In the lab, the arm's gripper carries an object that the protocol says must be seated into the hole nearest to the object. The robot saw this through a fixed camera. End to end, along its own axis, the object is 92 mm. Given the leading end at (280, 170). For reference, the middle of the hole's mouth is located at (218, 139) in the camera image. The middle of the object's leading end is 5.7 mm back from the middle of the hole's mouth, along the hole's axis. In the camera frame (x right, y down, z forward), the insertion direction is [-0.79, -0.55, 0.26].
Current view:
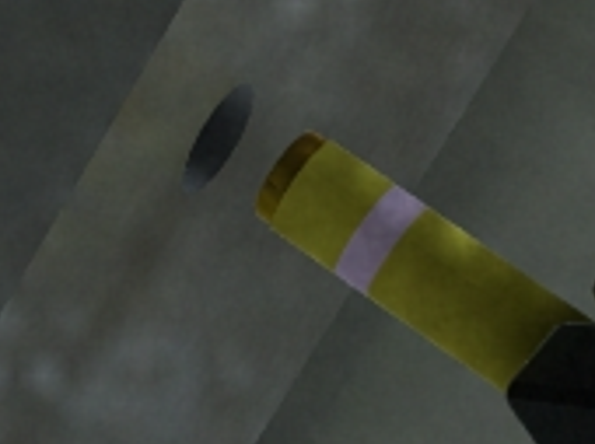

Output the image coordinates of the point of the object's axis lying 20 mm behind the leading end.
(492, 318)
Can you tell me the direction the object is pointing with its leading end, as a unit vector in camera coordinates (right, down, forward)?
[-0.78, -0.60, 0.17]
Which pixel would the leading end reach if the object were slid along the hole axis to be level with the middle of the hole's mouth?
(221, 135)
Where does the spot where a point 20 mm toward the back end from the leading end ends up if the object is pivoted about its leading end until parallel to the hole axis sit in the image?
(500, 301)
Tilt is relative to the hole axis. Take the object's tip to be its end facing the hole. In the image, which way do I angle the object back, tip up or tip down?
Tip down
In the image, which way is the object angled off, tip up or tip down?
Tip up
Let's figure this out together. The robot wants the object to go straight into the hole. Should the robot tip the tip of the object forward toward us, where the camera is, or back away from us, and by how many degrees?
Back away from us, 4 degrees.
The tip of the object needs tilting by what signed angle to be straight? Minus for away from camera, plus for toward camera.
-4°
